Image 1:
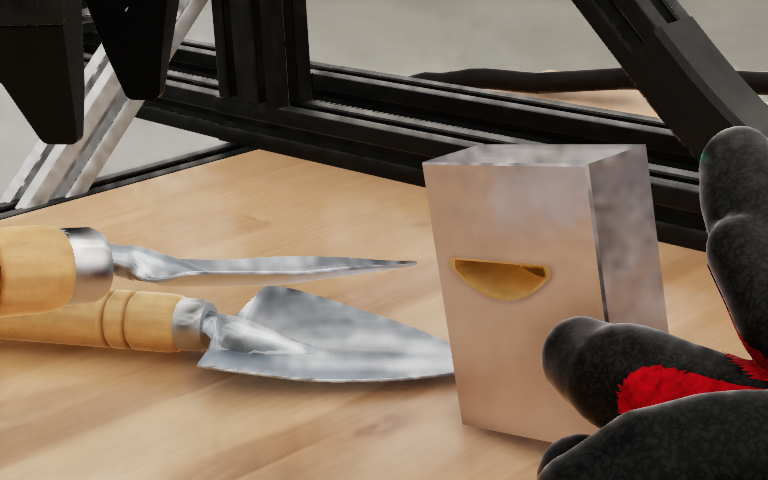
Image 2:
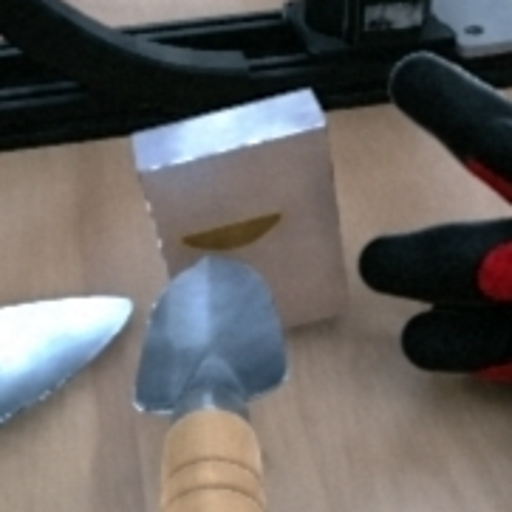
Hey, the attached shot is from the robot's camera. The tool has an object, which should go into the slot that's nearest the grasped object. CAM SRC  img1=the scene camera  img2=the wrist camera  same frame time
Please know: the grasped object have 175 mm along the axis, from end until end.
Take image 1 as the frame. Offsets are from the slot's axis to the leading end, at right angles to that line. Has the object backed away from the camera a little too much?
Yes
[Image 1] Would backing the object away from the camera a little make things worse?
Yes
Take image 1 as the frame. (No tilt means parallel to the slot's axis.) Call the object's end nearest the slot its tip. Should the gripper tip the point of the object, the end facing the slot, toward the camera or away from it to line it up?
Away from it
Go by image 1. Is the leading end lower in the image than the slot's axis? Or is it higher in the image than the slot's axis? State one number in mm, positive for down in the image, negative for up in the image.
-10.7
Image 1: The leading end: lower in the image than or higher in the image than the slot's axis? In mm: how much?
Higher, 10.7 mm
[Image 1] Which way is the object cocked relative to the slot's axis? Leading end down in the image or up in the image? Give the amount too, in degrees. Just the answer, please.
Down, 12 deg
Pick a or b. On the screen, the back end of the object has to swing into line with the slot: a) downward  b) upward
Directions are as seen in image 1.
a
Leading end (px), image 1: [415, 262]
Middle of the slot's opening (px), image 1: [500, 280]
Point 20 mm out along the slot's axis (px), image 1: [439, 305]
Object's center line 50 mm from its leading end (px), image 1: [222, 278]
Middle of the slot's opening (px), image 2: [233, 236]
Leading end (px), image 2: [209, 255]
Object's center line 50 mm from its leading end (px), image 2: [211, 357]
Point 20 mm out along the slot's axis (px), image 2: [245, 278]
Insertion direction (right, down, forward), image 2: [-0.14, -0.64, 0.75]
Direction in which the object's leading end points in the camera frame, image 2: [0.00, -0.51, 0.86]
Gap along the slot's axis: 17.9 mm
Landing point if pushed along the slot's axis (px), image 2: [199, 218]
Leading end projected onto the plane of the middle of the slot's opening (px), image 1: [470, 242]
